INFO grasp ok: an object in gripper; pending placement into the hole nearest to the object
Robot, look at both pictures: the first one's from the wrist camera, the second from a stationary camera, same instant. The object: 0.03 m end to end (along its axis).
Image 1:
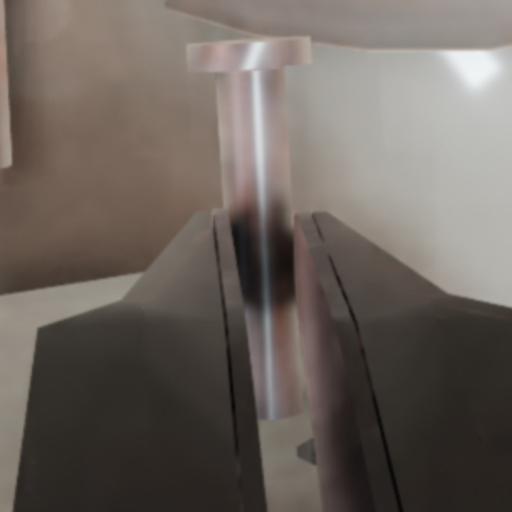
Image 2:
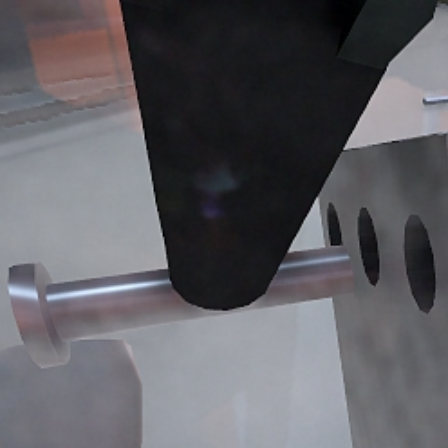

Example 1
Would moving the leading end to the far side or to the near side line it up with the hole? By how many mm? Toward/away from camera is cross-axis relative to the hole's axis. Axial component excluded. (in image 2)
Far side, 7 mm
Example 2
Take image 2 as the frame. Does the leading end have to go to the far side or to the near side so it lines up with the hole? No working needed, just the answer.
Far side
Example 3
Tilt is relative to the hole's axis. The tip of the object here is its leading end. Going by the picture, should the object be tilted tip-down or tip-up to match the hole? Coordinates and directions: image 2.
tip-down
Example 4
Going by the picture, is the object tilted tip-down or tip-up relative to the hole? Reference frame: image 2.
tip-up
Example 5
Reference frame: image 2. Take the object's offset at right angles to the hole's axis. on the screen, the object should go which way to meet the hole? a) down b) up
b
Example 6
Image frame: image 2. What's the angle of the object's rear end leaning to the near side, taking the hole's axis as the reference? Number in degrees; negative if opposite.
-1.3
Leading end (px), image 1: (269, 411)
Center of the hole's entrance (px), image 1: (355, 449)
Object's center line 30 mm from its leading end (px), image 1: (248, 40)
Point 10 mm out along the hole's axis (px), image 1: (350, 332)
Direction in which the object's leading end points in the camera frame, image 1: [0.07, 0.98, 0.17]
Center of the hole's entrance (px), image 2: (368, 247)
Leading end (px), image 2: (347, 269)
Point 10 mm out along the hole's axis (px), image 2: (283, 254)
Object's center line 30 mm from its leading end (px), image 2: (28, 316)
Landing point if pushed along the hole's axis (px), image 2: (384, 265)
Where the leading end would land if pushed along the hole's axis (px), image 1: (272, 460)
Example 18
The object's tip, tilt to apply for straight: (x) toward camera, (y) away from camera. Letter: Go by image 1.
y
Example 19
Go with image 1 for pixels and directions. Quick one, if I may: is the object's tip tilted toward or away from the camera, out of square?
Toward
